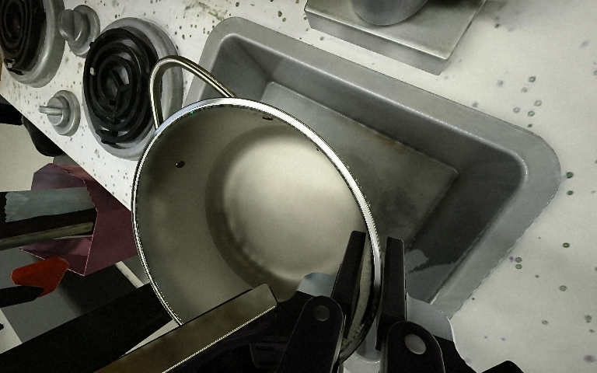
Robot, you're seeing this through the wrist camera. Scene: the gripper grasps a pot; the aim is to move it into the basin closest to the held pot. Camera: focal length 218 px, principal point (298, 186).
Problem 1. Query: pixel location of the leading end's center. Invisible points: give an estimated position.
(285, 211)
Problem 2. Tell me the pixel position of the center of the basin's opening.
(293, 187)
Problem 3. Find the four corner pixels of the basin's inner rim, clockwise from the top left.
(223, 29), (542, 165), (374, 370), (162, 198)
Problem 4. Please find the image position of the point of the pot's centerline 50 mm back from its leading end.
(241, 240)
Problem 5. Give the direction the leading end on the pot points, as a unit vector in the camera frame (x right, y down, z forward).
[0.38, -0.18, 0.91]
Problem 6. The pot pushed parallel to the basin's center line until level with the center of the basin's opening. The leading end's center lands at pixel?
(292, 208)
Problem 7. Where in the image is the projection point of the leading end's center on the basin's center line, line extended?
(287, 188)
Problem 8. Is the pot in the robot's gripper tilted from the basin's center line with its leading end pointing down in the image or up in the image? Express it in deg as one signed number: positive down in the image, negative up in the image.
-6
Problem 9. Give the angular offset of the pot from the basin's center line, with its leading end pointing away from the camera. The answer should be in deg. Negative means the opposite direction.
-4
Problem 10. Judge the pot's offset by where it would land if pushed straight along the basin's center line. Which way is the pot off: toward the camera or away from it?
Away from the camera, 6 mm.
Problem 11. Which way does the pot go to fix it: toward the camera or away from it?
Toward the camera, 6 mm.
